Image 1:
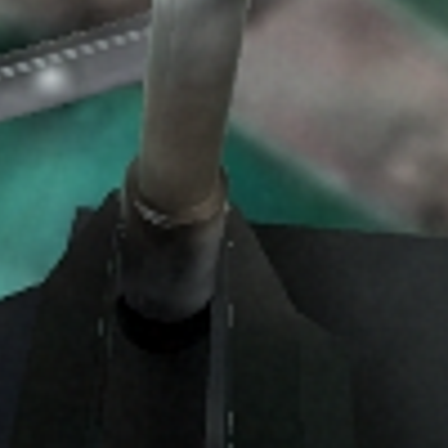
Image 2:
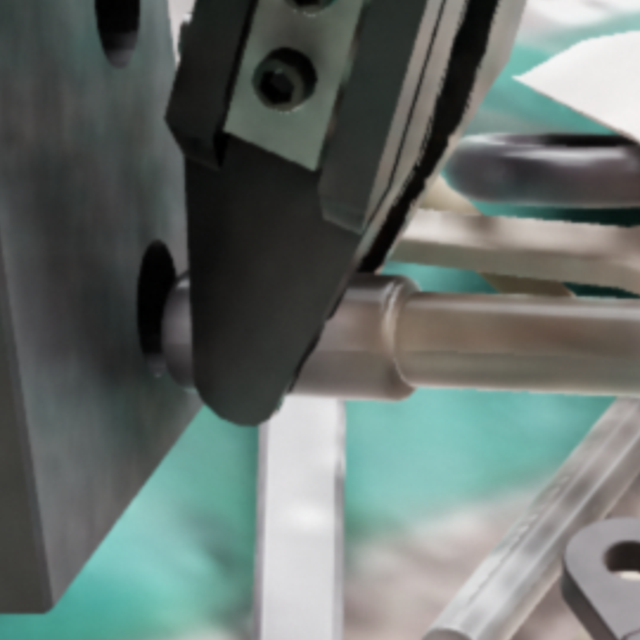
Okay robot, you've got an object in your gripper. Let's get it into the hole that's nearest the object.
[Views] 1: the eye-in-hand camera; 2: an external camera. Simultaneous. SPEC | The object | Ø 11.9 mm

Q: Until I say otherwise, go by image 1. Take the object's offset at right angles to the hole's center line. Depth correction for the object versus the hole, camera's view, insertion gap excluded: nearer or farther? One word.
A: nearer
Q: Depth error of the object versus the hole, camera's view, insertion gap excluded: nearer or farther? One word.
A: farther
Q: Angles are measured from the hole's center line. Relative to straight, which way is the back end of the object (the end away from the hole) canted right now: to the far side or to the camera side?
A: Camera side
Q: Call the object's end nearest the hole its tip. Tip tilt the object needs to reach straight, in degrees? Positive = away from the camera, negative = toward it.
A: -2°
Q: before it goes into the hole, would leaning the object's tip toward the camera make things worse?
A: no
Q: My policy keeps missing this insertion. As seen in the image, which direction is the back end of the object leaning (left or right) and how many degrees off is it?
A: Right, 7 degrees
